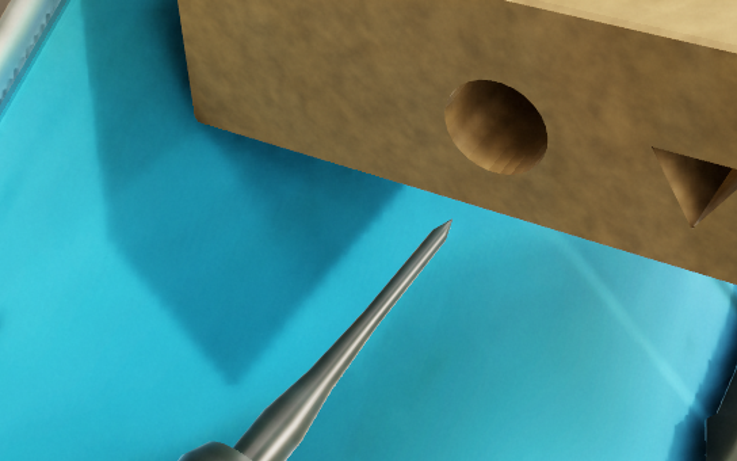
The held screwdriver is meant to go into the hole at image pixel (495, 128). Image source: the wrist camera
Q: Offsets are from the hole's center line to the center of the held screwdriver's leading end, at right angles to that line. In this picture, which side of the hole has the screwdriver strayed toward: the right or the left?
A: It has strayed toward the right.
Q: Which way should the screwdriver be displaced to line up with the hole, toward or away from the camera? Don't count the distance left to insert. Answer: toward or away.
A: away
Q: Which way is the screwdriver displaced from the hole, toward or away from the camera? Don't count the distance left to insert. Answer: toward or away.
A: toward
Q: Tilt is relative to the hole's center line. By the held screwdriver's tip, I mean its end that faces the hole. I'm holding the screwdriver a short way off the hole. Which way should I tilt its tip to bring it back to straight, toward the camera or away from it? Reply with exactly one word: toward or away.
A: away
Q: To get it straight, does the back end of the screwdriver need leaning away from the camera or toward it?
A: Toward the camera
